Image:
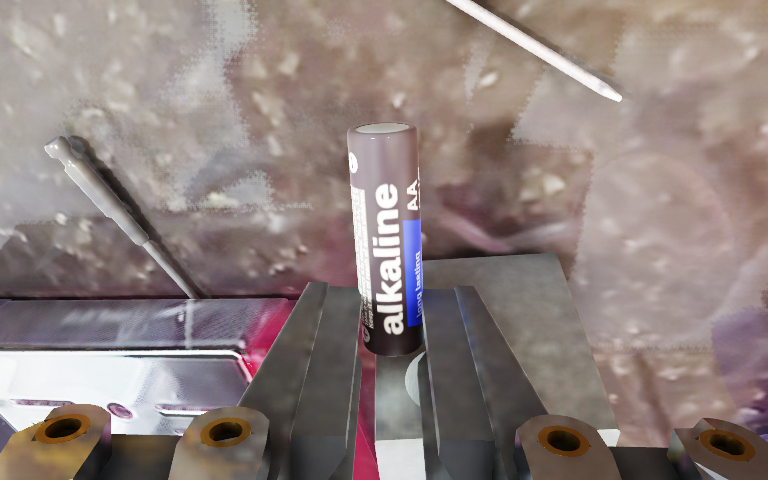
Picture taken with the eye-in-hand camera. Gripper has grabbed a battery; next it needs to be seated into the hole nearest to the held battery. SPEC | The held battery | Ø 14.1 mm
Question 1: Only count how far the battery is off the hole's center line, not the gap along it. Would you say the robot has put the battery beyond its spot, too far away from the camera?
Yes
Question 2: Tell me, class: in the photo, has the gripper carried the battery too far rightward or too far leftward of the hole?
It has carried it too far leftward.
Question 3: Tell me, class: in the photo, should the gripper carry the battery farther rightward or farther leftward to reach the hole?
It should carry it farther rightward.
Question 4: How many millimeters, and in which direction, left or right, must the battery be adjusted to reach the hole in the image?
12 mm, right
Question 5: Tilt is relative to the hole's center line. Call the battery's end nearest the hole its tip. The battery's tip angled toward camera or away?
toward
